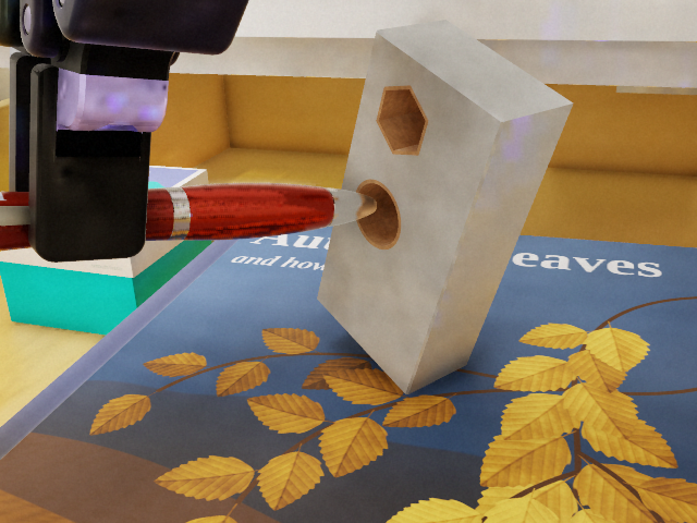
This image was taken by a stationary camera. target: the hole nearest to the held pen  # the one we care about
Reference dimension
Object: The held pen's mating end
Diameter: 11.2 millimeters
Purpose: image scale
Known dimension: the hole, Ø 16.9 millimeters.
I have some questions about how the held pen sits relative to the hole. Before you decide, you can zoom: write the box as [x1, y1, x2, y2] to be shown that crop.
[240, 40, 460, 260]
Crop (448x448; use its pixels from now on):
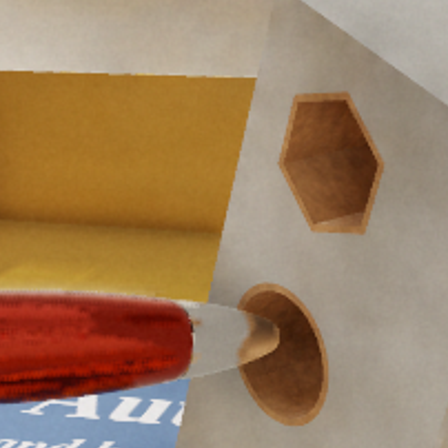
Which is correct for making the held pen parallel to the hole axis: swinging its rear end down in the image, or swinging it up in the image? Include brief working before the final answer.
Leading end at (272, 335)
30 mm back along its center line: (64, 344)
If it were straight, that would be at (77, 395)
The difference has a component of 52.7 px up in the image
At about 8.52 px/mm, that's 52.7 / 8.52 = 6.2 mm
Its rear end leans asin(6.2 / 30) = 12° that way, so its leading end points down in the image
So: Down
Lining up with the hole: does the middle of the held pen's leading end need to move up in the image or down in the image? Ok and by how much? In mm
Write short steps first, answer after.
Leading end at (272, 335), hole at (279, 355)
Gap along the axis ≈ 0.6 mm
Pushed straight in, it lands at (275, 334)
Its miss has a component of 20.6 px up in the image
Scale that way ≈ 7.81 px/mm
Offset = 20.6 / 7.81 = 2.6 mm
So: 2.6 mm down
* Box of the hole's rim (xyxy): [237, 290, 323, 418]
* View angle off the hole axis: 53°
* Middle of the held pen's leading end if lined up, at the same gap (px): (275, 356)
